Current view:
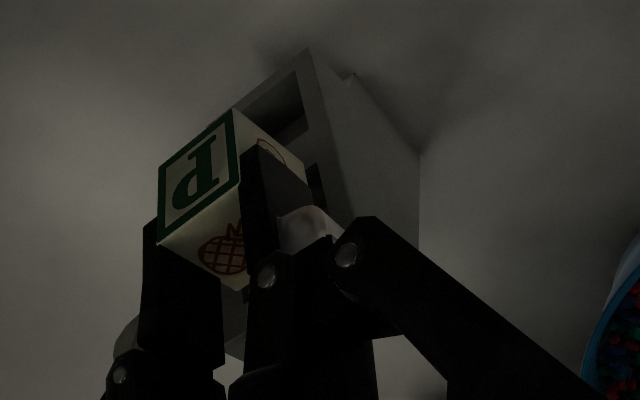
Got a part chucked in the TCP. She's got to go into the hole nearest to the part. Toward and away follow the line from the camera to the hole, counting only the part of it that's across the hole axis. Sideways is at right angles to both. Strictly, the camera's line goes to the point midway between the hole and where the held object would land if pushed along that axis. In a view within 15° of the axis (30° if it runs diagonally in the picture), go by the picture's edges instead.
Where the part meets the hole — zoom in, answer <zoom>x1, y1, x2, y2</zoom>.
<zoom>110, 80, 410, 380</zoom>
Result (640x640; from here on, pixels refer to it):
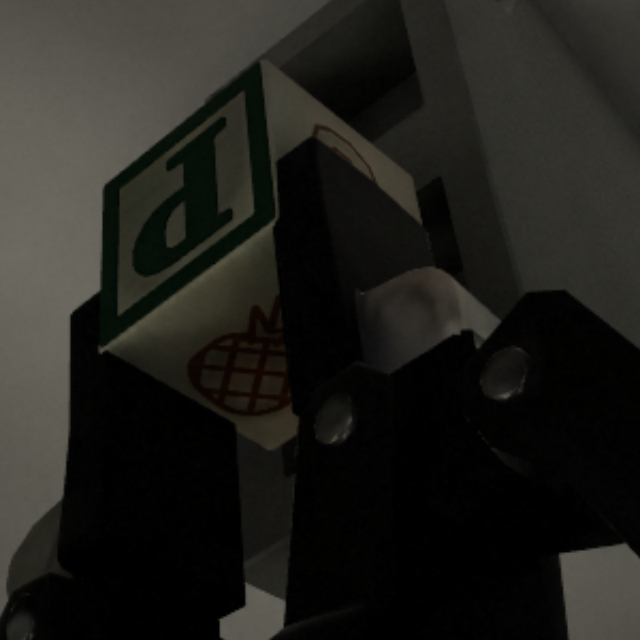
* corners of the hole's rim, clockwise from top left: (267, 296), (441, 174), (483, 352), (284, 479)
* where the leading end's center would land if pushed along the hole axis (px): (375, 332)
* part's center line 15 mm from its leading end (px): (266, 258)
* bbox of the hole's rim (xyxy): [267, 174, 483, 479]
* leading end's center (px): (346, 312)
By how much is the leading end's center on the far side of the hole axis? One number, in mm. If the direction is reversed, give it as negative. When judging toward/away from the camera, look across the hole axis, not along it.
-3.3
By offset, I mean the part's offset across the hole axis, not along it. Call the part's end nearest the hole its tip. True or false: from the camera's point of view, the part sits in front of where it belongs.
True
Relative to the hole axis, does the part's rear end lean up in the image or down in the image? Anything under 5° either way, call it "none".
none
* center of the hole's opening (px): (365, 322)
